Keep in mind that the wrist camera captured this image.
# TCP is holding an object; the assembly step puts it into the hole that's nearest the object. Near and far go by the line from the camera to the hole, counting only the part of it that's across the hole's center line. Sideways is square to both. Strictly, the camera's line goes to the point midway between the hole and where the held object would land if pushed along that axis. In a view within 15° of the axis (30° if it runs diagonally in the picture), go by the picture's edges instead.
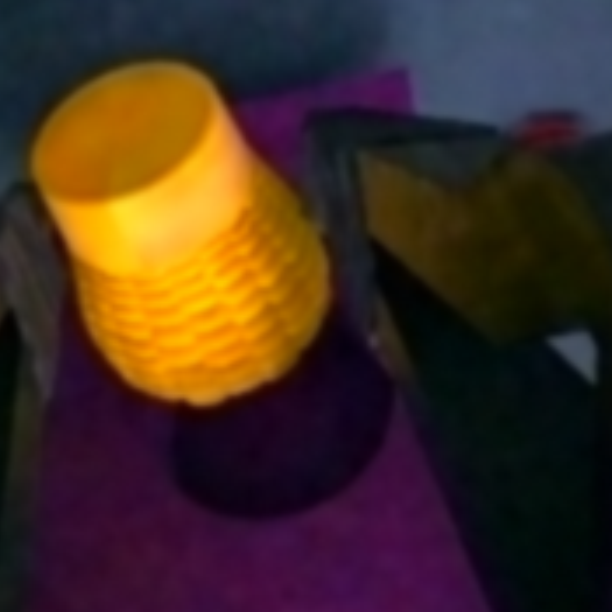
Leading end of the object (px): [214, 300]
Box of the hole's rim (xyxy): [147, 289, 393, 519]
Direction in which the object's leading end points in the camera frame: [0.36, 0.64, 0.68]
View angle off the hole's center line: 32°
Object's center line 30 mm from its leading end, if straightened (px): [147, 179]
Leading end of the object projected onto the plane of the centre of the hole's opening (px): [238, 345]
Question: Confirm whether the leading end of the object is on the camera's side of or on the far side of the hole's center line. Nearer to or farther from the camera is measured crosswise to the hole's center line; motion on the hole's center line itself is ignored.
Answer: Far side
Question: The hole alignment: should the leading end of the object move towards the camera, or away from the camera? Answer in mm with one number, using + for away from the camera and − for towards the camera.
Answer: -10.6
